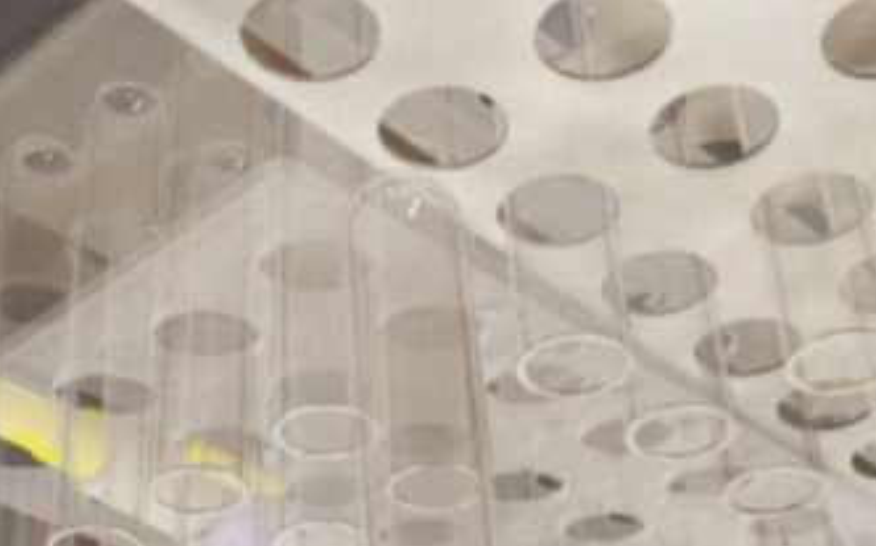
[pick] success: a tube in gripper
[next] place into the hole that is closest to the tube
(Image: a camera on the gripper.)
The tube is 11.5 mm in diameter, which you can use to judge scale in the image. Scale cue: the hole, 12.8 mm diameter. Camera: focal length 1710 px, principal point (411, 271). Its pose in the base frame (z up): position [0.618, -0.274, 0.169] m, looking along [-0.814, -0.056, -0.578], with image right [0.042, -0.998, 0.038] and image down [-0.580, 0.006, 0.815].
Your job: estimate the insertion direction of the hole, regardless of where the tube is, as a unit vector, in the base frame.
[0.00, 0.00, -1.00]
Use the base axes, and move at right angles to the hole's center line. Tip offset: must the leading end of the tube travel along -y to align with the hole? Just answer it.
yes
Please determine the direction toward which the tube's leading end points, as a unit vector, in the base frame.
[0.00, 0.04, -1.00]
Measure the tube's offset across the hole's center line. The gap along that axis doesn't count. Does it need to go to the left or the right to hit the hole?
right
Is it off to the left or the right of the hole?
left
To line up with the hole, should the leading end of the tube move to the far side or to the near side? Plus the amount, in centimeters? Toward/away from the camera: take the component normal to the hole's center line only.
far side, 0.32 cm
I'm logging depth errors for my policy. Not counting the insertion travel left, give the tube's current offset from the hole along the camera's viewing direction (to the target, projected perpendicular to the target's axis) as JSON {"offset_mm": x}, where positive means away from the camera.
{"offset_mm": -3.2}
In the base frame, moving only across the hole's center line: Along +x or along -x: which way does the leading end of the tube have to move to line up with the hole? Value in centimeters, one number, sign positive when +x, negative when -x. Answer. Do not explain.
-0.28
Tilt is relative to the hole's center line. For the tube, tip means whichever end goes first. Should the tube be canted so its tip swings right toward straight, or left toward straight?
Right
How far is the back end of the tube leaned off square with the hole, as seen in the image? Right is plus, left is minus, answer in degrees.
2.2°
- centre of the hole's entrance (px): (442, 129)
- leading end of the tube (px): (396, 183)
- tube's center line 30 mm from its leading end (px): (422, 467)
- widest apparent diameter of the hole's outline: 131 px
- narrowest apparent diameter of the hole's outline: 84 px
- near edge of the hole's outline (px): (441, 85)
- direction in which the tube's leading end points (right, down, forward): [-0.08, -0.81, 0.58]
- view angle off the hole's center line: 50.0°
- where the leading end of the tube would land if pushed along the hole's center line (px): (393, 110)
